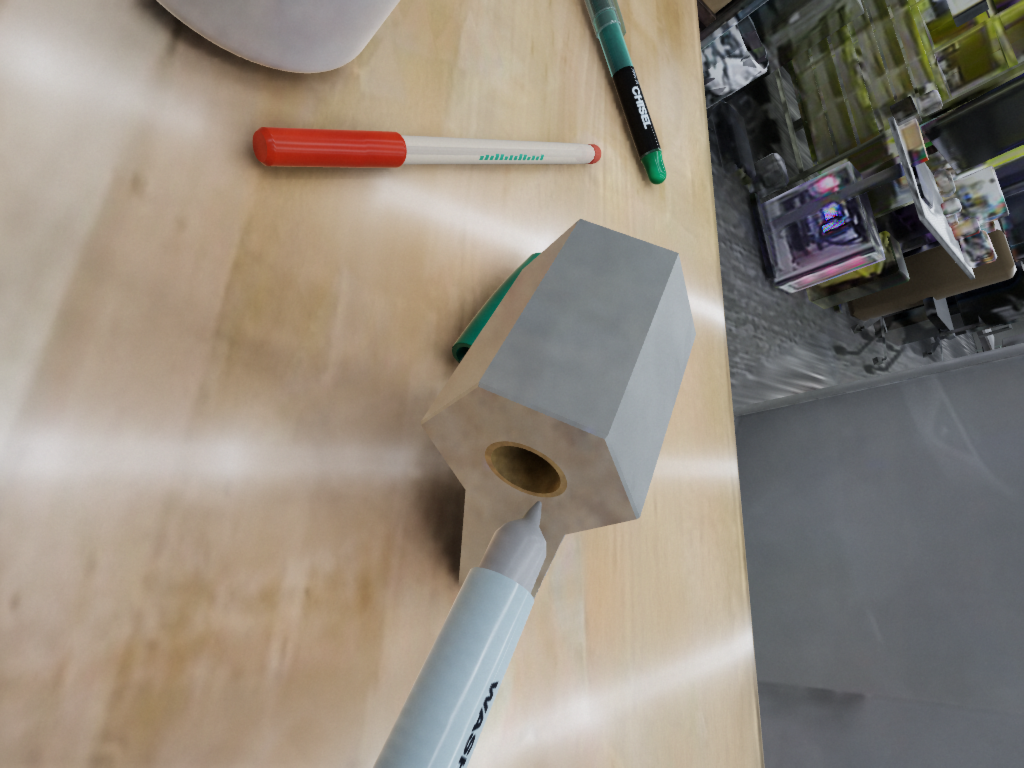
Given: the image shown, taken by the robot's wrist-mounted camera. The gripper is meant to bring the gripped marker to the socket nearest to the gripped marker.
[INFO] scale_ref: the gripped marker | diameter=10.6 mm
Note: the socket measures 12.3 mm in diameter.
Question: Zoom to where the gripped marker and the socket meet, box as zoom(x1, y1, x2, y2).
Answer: zoom(330, 360, 690, 720)
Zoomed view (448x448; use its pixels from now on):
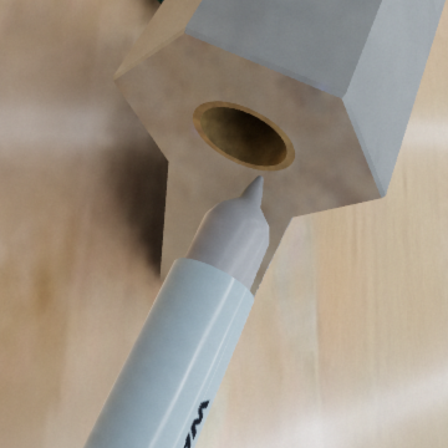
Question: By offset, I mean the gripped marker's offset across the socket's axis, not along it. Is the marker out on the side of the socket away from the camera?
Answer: Yes
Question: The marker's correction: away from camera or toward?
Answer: Toward the camera.
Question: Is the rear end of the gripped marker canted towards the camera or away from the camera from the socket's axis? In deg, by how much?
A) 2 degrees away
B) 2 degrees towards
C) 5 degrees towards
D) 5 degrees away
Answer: A
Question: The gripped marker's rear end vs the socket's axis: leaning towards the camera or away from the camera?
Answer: Away
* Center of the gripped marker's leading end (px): [260, 177]
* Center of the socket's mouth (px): [242, 137]
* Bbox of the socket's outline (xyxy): [200, 107, 286, 166]
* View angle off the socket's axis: 61 degrees
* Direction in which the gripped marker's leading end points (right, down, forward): [0.41, -0.71, 0.57]
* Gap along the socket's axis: 3 mm
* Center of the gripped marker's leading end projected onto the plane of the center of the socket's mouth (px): [268, 158]
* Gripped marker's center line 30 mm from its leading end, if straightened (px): [155, 413]
